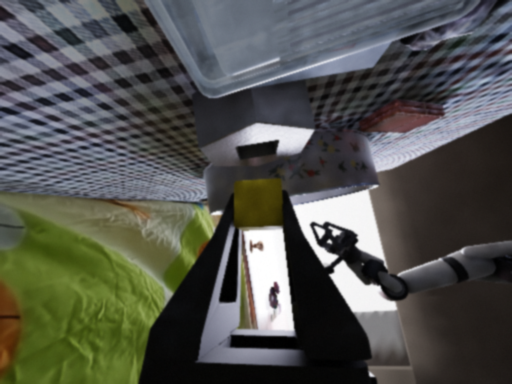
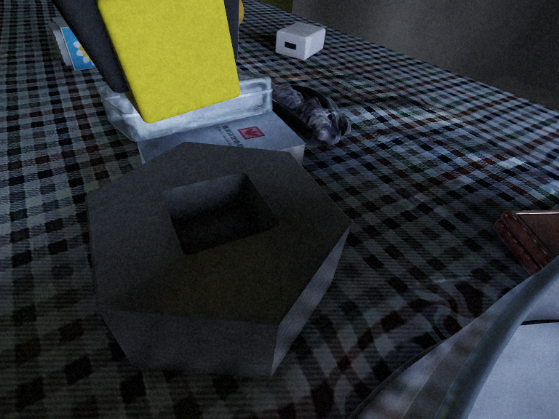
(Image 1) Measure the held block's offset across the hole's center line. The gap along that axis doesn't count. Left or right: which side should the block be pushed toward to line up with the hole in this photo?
right
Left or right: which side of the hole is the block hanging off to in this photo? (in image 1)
left
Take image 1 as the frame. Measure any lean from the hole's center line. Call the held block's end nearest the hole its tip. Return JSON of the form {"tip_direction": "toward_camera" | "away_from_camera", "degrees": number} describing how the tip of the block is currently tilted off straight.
{"tip_direction": "away_from_camera", "degrees": 9}
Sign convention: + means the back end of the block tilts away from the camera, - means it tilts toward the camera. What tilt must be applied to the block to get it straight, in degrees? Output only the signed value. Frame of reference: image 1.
+9
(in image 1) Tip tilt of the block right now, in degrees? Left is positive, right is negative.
-7°
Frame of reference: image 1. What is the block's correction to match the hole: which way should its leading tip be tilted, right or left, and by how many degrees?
Left, 7 degrees
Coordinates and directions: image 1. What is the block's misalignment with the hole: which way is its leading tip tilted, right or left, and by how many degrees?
Right, 7 degrees
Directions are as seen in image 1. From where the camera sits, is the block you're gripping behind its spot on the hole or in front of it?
In front
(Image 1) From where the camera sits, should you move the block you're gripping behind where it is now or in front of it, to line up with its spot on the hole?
Behind
